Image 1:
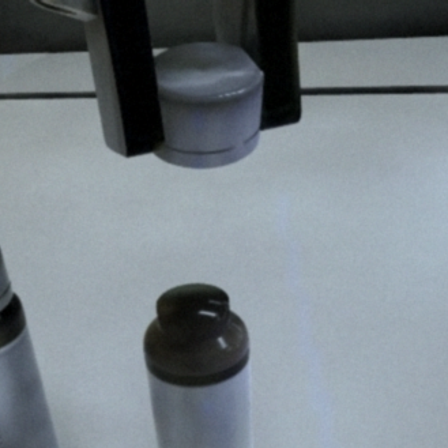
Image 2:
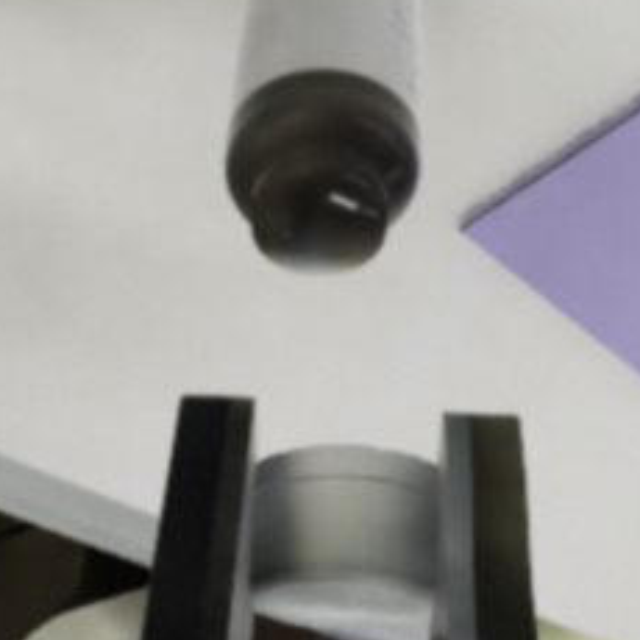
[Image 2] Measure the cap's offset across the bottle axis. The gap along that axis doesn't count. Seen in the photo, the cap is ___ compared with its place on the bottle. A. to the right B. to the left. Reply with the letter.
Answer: A

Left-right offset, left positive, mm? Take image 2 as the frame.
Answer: -4.6 mm

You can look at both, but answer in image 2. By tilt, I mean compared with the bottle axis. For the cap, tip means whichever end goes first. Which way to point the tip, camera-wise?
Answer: Away from the camera.

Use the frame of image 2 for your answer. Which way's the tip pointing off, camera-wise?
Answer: Toward the camera.

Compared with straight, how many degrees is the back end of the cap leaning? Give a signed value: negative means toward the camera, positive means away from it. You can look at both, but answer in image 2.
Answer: +15°
